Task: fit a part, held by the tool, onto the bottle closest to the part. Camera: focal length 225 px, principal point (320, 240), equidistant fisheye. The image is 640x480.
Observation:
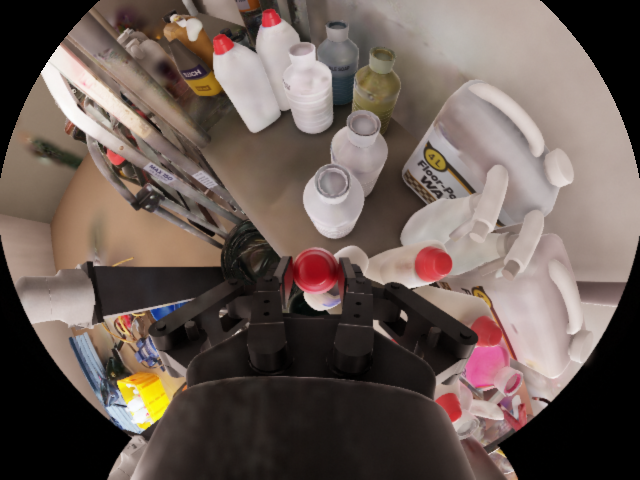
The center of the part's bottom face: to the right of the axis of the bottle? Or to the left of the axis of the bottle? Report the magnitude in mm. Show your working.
Leading end at (315, 270), bottle at (335, 283)
Gap along the axis ≈ 27.8 mm
Pushed straight on, it lands at (318, 269)
Its miss has a component of 16.7 px to the left
Scale that way ≈ 1.15 px/mm
Offset = 16.7 / 1.15 = 14.5 mm
Answer: 14.5 mm left
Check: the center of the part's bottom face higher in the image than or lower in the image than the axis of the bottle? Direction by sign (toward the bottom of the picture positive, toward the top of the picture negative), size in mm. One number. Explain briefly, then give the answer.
Leading end at (315, 270), bottle at (335, 283)
Gap along the axis ≈ 27.8 mm
Pushed straight on, it lands at (318, 269)
Its miss has a component of 13.9 px toward the top of the picture
Scale that way ≈ 1.15 px/mm
Offset = 13.9 / 1.15 = 12.1 mm
Answer: -12.1
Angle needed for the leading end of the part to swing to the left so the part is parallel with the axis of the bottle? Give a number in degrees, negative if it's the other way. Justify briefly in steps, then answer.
Leading end at (315, 270)
20 mm back along its center line: (314, 270)
If it were straight, that would be at (312, 272)
The difference has a component of 1.9 px to the right
At about 1.52 px/mm, that's 1.9 / 1.52 = 1.2 mm
Its rear end leans asin(1.2 / 20) = 3° that way, so its leading end points to the left
Answer: -3
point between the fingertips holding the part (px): (315, 272)
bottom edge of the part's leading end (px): (315, 294)
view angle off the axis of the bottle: 5 degrees
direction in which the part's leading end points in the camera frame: [0.01, 0.15, 0.99]
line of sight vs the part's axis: 2 degrees
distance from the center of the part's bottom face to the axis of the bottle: 18.8 mm
